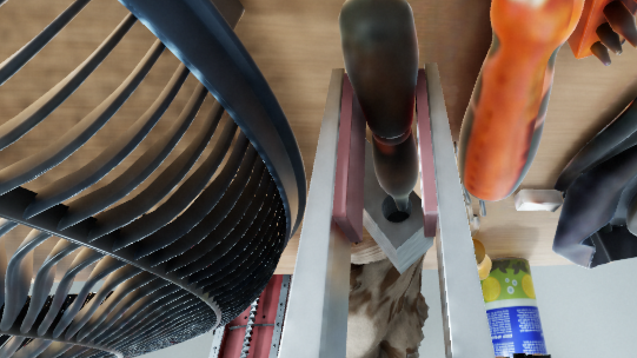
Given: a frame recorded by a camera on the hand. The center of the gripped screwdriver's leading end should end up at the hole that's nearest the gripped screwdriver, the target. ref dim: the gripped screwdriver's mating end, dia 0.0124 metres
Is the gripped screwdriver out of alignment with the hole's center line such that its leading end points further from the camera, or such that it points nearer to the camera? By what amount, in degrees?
nearer, 4°
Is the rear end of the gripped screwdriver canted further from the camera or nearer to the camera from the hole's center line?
further
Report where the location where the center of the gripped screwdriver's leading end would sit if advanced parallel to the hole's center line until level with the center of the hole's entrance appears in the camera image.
[402, 207]
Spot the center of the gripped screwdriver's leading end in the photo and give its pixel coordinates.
[402, 207]
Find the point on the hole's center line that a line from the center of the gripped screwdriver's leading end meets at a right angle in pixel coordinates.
[396, 207]
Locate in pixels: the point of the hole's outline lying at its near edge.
[398, 222]
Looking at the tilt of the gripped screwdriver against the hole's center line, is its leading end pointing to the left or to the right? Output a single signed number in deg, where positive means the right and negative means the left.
+1
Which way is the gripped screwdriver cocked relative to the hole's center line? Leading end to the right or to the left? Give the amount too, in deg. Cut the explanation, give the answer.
right, 1°
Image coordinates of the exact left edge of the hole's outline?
[381, 209]
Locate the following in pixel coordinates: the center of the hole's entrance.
[396, 207]
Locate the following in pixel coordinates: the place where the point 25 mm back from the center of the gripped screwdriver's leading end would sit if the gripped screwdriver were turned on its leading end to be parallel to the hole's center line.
[399, 183]
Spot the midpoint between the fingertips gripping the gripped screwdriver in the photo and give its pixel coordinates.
[388, 94]
